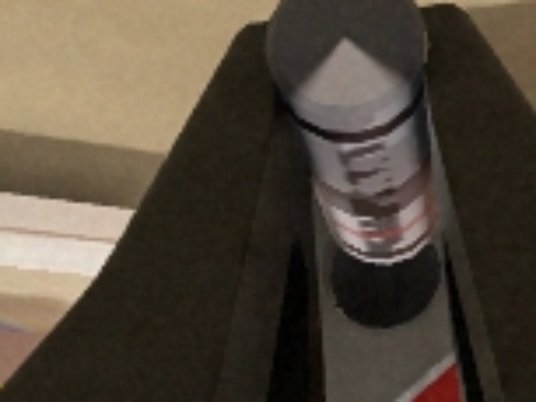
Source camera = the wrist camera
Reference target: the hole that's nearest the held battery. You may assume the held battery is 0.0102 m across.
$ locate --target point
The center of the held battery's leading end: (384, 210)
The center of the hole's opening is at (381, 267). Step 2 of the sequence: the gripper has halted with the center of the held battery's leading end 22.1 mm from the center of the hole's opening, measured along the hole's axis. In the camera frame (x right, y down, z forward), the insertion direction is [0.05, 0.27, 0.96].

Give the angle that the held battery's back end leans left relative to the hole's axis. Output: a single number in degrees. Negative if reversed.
0
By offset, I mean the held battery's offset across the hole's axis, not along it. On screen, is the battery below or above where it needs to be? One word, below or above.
above
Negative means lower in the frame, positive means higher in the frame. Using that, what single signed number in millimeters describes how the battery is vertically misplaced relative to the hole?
+2.9 mm
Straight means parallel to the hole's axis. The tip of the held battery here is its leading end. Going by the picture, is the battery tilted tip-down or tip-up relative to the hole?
tip-down
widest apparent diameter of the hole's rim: 123 px
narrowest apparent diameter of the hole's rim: 119 px
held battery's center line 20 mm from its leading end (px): (369, 147)
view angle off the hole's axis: 6 degrees
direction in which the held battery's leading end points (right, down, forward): [0.05, 0.38, 0.92]
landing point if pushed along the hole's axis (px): (395, 238)
